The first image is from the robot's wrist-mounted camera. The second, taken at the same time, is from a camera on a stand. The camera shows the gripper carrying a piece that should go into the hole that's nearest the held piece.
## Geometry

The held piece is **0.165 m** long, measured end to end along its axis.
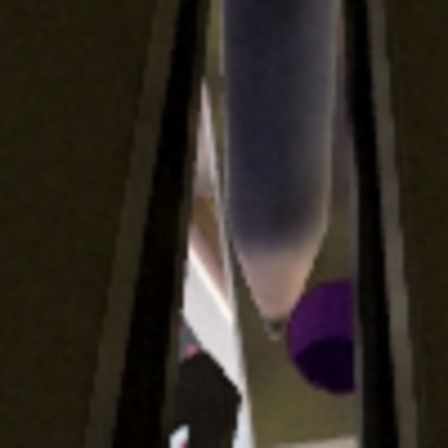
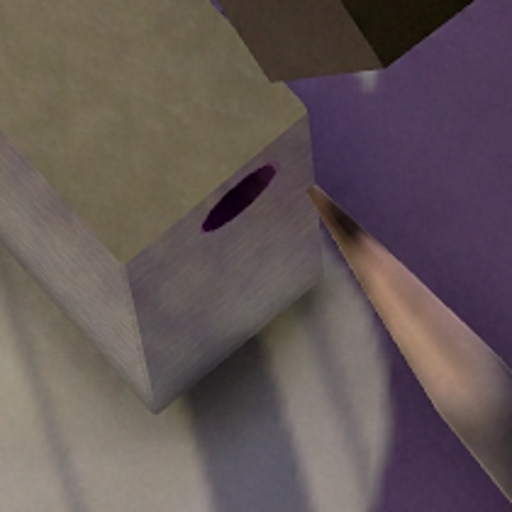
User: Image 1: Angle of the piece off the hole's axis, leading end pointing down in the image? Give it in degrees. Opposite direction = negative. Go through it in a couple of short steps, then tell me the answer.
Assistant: Leading end at (276, 333)
30 mm back along its center line: (277, 170)
If it were straight, that would be at (277, 254)
The difference has a component of 85.9 px up in the image
At about 14.72 px/mm, that's 85.9 / 14.72 = 5.8 mm
Its rear end leans asin(5.8 / 30) = 11° that way, so its leading end points down in the image
So: 11

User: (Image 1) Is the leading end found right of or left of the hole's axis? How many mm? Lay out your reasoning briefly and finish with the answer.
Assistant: Leading end at (276, 333), hole at (343, 336)
Gap along the axis ≈ 3.2 mm
Pushed straight in, it lands at (276, 340)
Its miss has a component of 66.7 px left
Scale that way ≈ 12.55 px/mm
Offset = 66.7 / 12.55 = 5.3 mm
So: 5.3 mm left

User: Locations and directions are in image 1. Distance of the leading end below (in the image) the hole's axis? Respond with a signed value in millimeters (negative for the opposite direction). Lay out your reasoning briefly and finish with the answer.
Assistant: Leading end at (276, 333), hole at (343, 336)
Gap along the axis ≈ 3.2 mm
Pushed straight in, it lands at (276, 340)
Its miss has a component of 3.4 px down in the image
Scale that way ≈ 12.71 px/mm
Offset = 3.4 / 12.71 = 0.3 mm
So: 0.3
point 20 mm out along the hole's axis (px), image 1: (350, 288)
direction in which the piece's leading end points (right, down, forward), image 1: [0.02, 0.56, 0.83]
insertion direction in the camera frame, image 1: [0.02, 0.39, 0.92]
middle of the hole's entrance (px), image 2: (239, 197)
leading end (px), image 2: (310, 187)
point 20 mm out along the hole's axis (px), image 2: (391, 365)
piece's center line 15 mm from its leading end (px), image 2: (419, 322)
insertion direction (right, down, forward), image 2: [-0.65, -0.73, 0.23]
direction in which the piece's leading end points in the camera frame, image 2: [-0.63, -0.78, 0.05]
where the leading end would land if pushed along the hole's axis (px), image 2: (286, 160)
